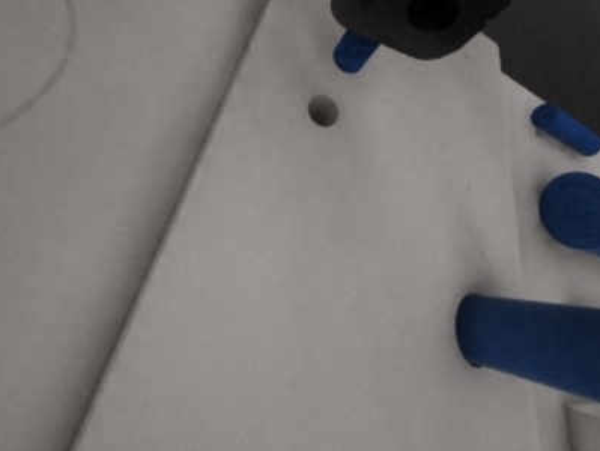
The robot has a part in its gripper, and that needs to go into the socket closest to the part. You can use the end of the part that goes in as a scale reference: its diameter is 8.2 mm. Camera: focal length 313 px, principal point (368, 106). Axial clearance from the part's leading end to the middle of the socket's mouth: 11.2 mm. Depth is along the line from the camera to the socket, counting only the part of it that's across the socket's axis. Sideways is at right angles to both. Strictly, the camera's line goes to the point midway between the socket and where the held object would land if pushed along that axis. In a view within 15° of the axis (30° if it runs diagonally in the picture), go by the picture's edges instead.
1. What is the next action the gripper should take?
Tilt the part's back end 8 deg toward the bottom of the picture and 5 deg away from the viewer, pivoting on its leading end. Shift the part 6.2 mm toward the bottom of the picture and 7.6 mm toward the viewer. Then guide it straight in.
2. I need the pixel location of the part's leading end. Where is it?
(347, 60)
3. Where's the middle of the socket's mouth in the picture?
(323, 110)
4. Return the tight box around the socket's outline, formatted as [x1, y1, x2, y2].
[308, 95, 338, 126]
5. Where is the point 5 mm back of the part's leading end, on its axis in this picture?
(354, 49)
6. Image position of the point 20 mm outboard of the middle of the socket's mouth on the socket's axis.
(366, 78)
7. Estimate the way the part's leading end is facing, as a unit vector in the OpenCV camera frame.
[-0.42, 0.42, 0.80]
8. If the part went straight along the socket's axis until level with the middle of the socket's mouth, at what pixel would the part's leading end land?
(326, 78)
